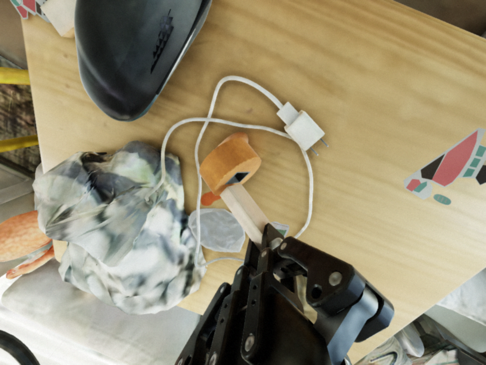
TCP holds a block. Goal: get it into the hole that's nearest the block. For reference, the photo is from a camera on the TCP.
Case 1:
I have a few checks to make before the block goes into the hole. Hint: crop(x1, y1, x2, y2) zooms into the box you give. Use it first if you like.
crop(180, 140, 290, 250)
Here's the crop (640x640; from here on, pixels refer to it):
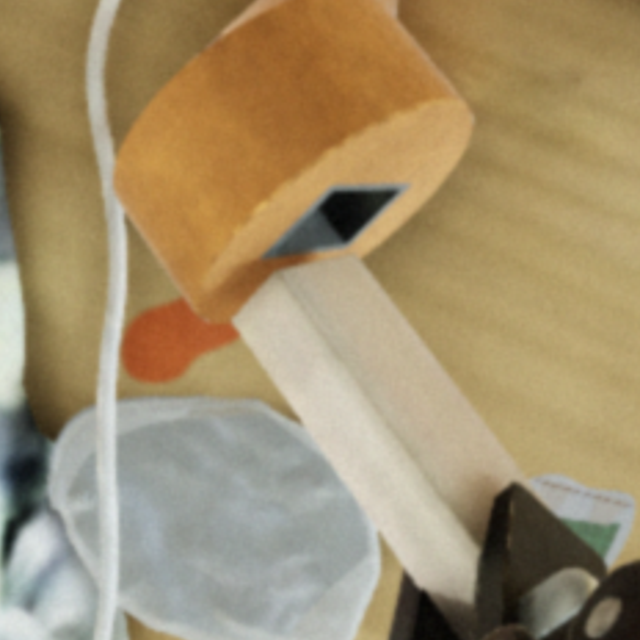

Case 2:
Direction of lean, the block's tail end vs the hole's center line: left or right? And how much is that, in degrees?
0 degrees

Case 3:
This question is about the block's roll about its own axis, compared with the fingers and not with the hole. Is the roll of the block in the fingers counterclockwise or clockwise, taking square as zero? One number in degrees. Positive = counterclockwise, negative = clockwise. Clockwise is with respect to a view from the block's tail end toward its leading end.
8

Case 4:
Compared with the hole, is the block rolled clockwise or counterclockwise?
counterclockwise

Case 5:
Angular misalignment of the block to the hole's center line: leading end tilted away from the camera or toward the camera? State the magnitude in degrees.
0 degrees

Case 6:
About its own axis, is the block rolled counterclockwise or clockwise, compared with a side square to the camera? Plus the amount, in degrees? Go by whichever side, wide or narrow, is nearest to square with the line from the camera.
35 degrees counterclockwise
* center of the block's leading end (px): [293, 284]
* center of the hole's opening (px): [339, 219]
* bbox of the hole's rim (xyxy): [273, 189, 401, 252]
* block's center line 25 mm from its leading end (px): [378, 399]
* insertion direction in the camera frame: [-0.58, -0.77, 0.27]
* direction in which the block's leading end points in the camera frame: [-0.59, -0.76, 0.27]
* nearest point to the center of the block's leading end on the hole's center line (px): [355, 240]
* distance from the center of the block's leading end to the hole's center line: 13 mm
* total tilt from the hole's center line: 0 degrees
